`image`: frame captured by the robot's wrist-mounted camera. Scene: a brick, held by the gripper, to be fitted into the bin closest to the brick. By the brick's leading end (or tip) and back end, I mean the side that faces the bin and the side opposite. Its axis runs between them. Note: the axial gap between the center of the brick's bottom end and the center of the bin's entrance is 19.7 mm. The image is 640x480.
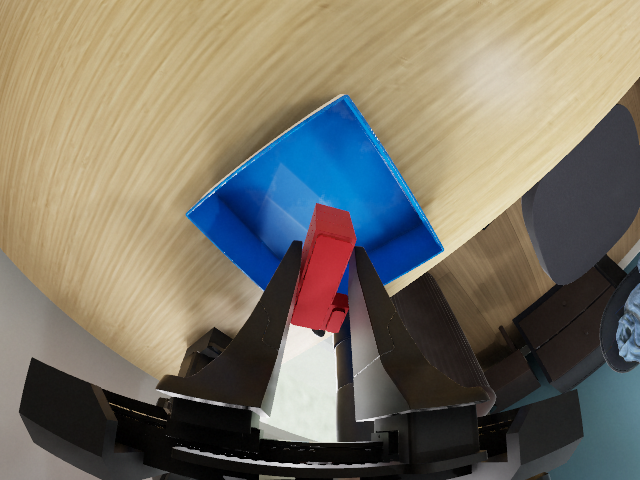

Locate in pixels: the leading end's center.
[318, 251]
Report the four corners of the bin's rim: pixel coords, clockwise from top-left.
[188, 215], [342, 91], [442, 249], [304, 326]
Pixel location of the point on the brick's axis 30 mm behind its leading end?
[318, 287]
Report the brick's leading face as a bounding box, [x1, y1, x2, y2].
[291, 202, 349, 292]
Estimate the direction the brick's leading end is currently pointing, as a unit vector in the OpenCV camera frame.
[-0.01, -0.45, 0.89]
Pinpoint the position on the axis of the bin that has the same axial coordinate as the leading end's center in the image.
[319, 251]
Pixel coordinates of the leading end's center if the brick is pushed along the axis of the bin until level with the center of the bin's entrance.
[318, 232]
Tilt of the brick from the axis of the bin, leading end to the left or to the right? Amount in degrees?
0°
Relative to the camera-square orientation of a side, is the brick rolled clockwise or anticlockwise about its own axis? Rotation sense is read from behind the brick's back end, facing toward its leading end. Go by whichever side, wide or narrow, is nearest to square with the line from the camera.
Clockwise
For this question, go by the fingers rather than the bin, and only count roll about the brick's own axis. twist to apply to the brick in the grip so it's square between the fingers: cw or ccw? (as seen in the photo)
ccw
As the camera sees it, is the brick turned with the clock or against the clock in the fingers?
with
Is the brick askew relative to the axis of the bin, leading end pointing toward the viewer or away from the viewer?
Away
